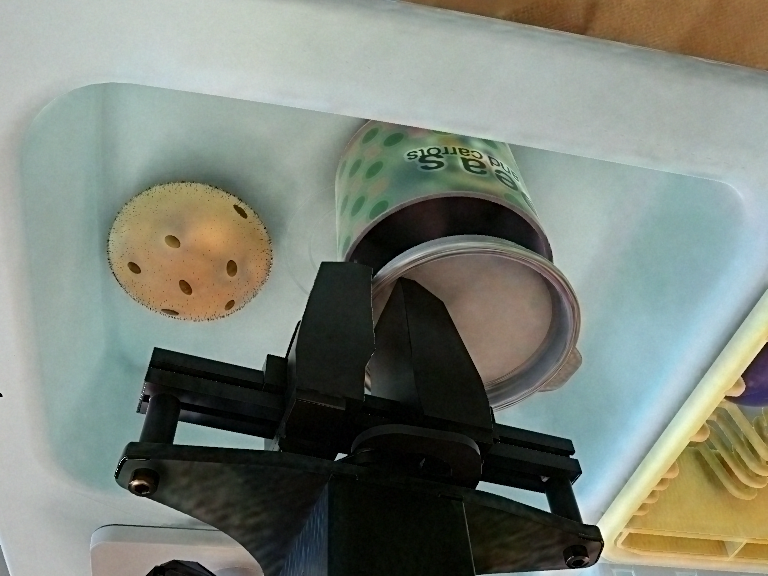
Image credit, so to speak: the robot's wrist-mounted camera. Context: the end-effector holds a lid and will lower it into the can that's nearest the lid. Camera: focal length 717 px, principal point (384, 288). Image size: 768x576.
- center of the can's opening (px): (446, 284)
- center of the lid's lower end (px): (458, 318)
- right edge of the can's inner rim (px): (548, 261)
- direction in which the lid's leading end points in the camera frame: [-0.06, -0.62, 0.78]
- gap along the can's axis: 9.9 mm
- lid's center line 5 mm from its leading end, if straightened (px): (461, 330)
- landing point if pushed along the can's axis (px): (453, 296)
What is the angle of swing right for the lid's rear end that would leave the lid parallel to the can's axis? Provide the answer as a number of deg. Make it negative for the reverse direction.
0
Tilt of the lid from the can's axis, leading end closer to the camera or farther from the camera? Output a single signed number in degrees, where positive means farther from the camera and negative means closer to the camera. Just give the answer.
1
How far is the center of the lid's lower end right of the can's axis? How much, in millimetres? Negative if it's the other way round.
1.3
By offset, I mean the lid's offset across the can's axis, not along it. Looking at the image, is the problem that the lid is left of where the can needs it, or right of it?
It's right of it.
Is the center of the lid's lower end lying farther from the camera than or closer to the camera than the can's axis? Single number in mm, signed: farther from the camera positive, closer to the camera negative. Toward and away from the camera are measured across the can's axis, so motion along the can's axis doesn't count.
5.3
